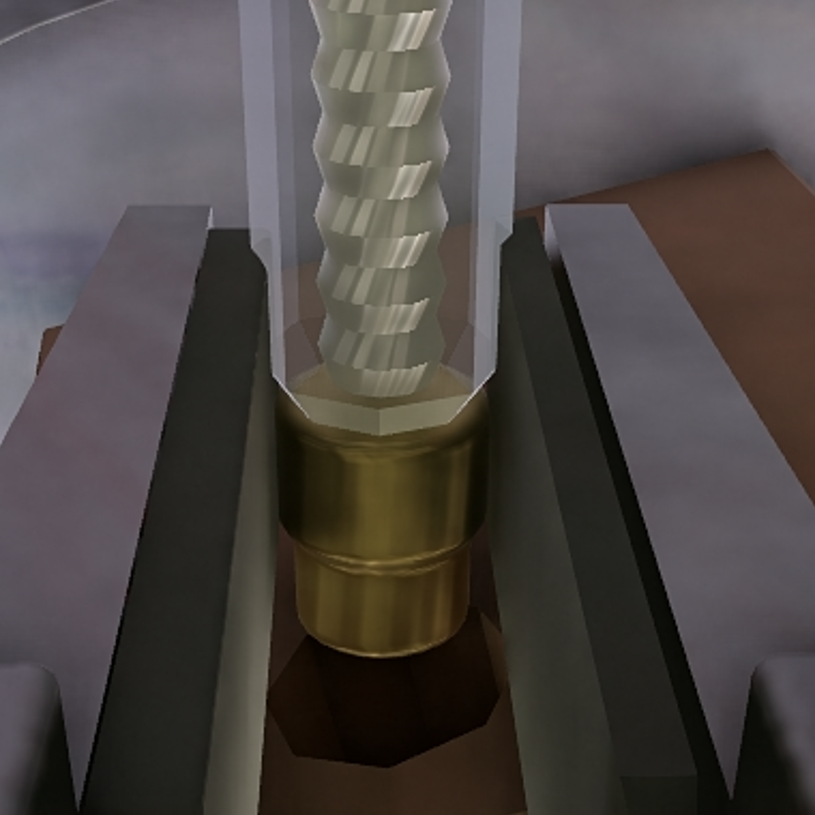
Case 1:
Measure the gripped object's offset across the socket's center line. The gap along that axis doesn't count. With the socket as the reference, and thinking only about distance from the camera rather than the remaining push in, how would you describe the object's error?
Further from the camera than the target
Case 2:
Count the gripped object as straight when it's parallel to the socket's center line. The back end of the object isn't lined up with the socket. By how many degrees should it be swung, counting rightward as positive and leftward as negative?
-13°
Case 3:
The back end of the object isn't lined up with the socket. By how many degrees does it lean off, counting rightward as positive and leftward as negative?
+13°
